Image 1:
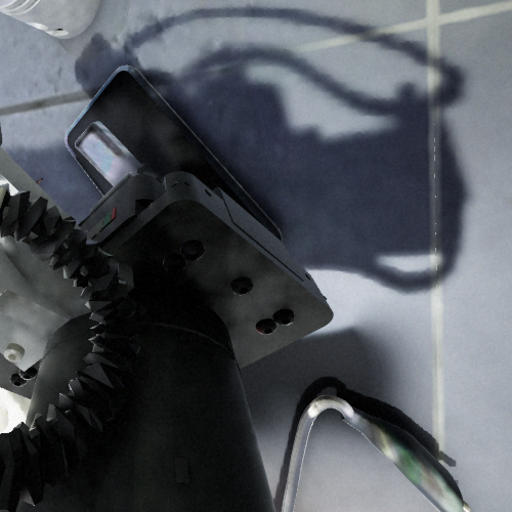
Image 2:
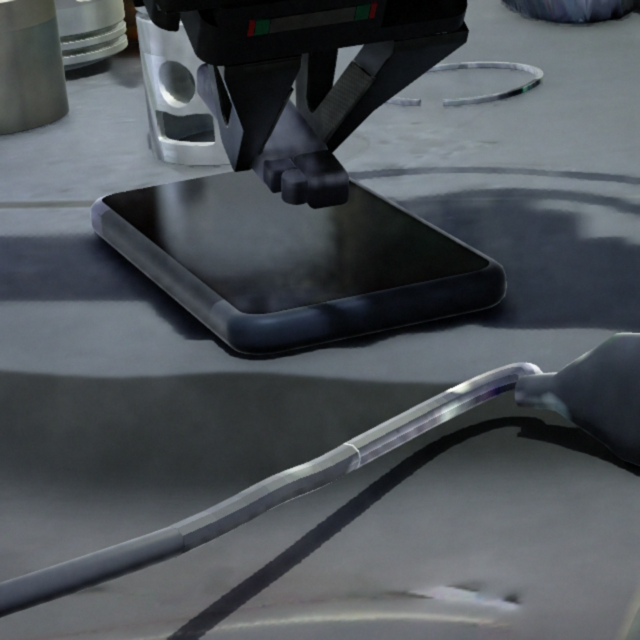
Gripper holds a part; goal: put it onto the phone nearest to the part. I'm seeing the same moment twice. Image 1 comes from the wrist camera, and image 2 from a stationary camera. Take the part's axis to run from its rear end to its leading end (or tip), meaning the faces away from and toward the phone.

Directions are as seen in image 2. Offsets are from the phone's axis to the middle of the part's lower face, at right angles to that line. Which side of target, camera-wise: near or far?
Far.

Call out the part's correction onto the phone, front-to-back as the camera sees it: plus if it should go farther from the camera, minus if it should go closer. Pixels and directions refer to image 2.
-6 mm

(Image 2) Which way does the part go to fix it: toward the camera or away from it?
Toward the camera, 6 mm.

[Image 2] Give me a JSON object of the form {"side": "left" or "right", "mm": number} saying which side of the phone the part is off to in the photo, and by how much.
{"side": "left", "mm": 1}

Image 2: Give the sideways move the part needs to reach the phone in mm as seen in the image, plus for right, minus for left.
+1 mm

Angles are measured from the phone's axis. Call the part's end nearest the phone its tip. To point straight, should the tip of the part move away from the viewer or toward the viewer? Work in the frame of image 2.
toward

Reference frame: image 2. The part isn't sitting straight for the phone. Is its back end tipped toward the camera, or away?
Toward

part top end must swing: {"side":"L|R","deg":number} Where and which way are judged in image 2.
{"side":"L","deg":5}

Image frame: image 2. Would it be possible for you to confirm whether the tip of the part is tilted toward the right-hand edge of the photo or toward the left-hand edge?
It is tilted toward the left-hand edge.
